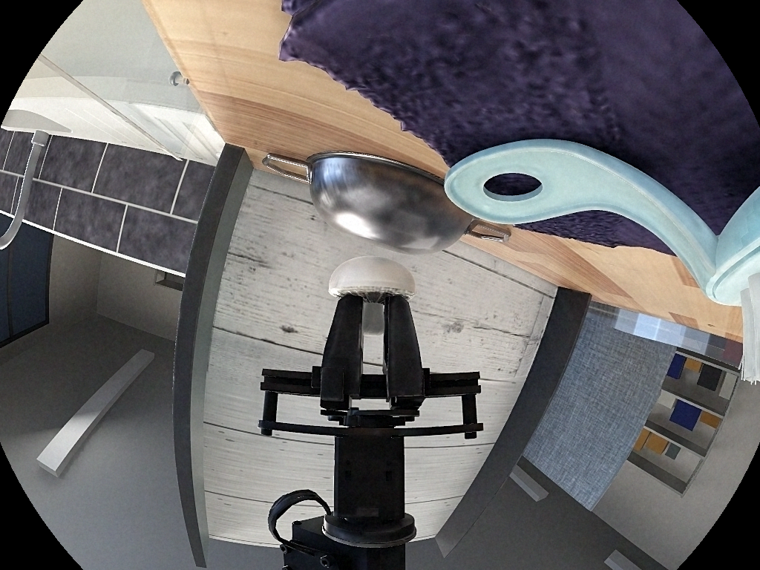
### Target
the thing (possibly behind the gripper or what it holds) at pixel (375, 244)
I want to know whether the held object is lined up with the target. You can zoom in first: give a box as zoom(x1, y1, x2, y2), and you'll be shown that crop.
zoom(300, 210, 450, 360)
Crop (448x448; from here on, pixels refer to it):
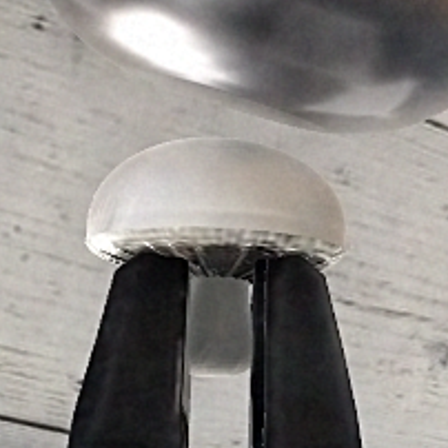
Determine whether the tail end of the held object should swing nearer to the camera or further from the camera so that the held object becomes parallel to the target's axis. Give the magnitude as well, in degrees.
16 degrees further
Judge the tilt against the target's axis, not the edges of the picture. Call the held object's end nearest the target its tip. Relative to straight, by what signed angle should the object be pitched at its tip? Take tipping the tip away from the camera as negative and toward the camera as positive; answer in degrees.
+16°
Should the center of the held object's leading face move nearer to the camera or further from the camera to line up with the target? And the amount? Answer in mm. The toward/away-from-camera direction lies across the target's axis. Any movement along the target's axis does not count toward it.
Hard to tell from this view: somewhere between 16.0 mm nearer and 10.0 mm further. I'd look again from closer, or from another side.
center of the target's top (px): [226, 103]
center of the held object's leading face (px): [222, 150]
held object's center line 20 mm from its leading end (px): [216, 261]
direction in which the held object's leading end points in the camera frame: [0.05, -0.98, 0.19]
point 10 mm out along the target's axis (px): [210, 156]
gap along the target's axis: 8.2 mm
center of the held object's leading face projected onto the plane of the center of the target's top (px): [236, 106]
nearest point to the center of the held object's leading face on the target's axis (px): [212, 147]
